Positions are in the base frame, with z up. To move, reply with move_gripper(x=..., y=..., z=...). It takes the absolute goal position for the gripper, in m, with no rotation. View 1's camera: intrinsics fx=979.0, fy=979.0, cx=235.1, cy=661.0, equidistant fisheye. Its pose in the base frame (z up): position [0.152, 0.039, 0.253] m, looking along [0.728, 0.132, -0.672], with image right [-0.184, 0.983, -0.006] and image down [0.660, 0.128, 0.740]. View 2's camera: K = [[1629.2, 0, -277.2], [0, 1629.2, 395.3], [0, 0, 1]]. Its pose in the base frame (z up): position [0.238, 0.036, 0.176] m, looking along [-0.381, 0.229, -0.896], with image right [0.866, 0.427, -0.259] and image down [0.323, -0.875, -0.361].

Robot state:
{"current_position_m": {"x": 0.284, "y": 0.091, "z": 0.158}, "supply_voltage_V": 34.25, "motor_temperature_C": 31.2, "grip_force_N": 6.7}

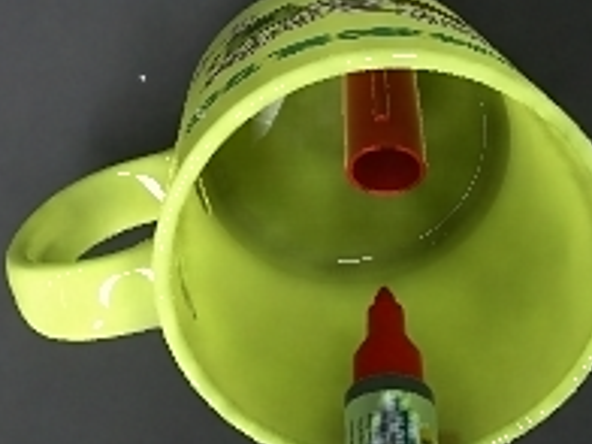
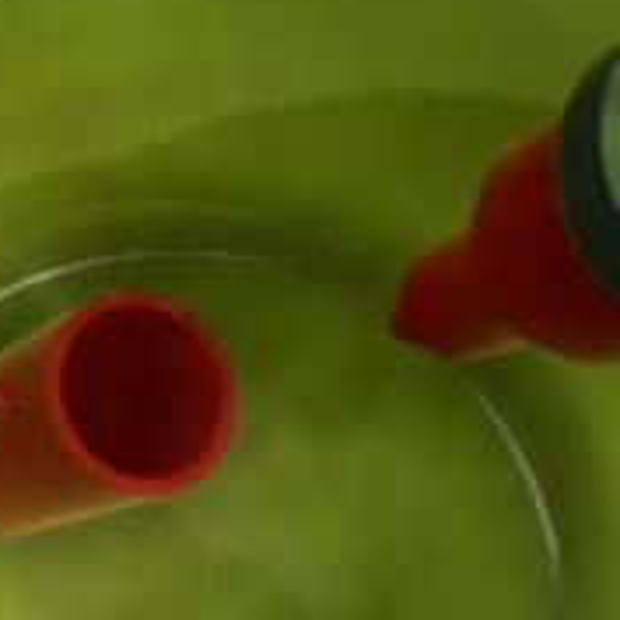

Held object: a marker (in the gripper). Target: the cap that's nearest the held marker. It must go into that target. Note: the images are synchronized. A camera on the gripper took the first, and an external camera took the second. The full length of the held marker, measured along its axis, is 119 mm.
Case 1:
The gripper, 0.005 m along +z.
move_gripper(x=0.284, y=0.091, z=0.163)

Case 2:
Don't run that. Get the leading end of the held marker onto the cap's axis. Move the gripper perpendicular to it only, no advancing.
move_gripper(x=0.281, y=0.092, z=0.159)
